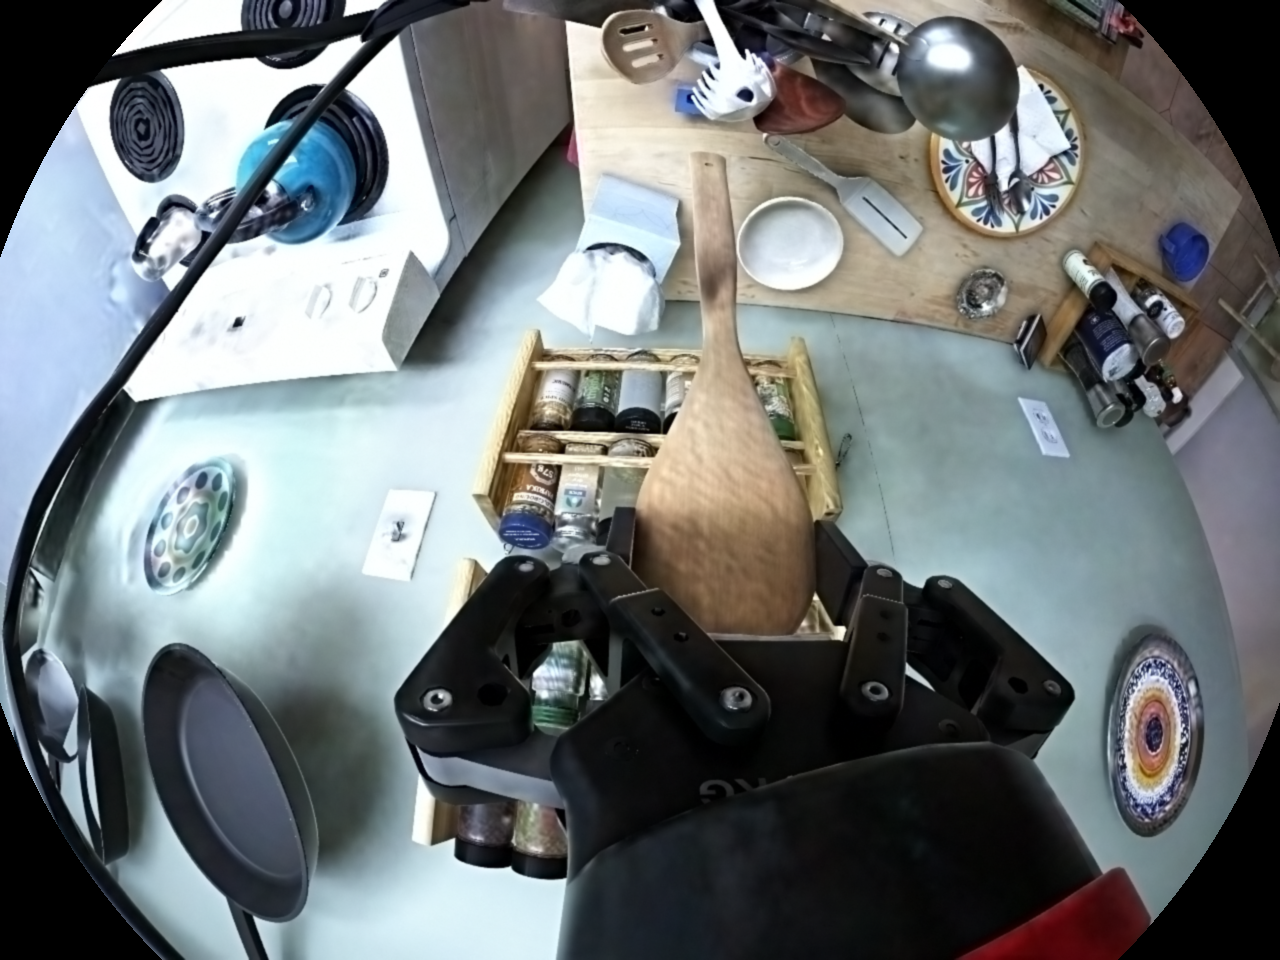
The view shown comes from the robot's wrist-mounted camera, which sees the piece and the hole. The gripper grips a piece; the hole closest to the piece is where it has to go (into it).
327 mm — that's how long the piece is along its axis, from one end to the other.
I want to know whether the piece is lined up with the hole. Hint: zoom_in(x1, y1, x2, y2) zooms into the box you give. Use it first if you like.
zoom_in(610, 60, 780, 230)
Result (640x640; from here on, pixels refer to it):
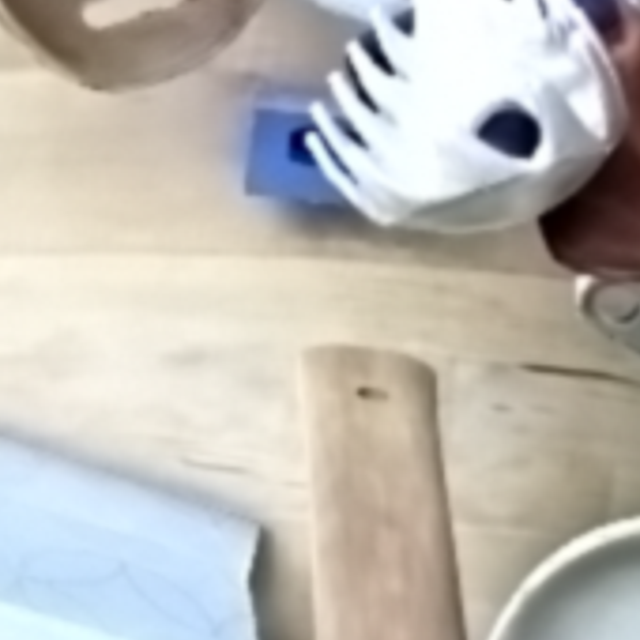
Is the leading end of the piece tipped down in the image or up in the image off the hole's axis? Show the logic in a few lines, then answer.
Leading end at (365, 363)
50 mm back along its center line: (375, 478)
If it were straight, that would be at (378, 447)
The difference has a component of 31.2 px down in the image
At about 5.11 px/mm, that's 31.2 / 5.11 = 6.1 mm
Its rear end leans asin(6.1 / 50) = 7° that way, so its leading end points up in the image
Answer: up
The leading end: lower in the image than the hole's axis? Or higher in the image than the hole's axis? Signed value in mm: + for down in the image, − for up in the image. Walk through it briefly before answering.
Leading end at (365, 363), hole at (342, 150)
Gap along the axis ≈ 223.5 mm
Pushed straight in, it lands at (329, 157)
Its miss has a component of 7.3 px down in the image
Scale that way ≈ 2.96 px/mm
Offset = 7.3 / 2.96 = 2.5 mm
Answer: 2.5
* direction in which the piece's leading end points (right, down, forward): [0.07, -0.90, 0.43]
